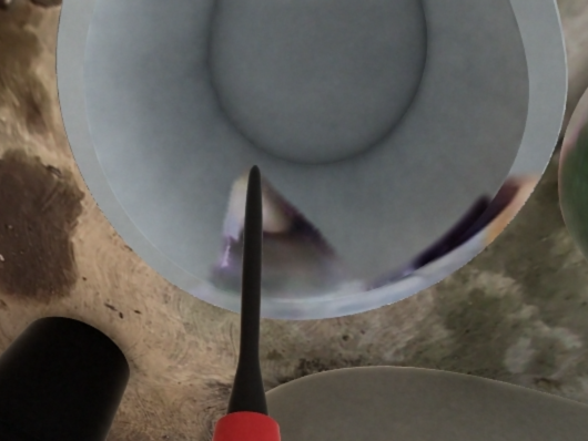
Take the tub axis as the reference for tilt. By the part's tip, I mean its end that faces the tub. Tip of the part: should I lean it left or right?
Right.
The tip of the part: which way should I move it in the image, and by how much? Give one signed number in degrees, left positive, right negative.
-13°
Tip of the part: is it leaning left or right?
Left.
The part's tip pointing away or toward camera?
toward
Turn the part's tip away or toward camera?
away
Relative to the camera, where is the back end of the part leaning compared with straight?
Away from the camera
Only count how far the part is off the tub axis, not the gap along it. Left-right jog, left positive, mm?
-9.0 mm
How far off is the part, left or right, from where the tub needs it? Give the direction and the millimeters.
9.0 mm left
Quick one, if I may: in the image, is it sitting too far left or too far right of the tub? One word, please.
left
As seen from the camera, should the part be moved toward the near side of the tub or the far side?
near
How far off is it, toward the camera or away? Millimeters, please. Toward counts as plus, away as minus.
-12.5 mm
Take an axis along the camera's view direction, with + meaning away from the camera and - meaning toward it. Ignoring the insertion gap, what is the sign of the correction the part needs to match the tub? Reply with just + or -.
-
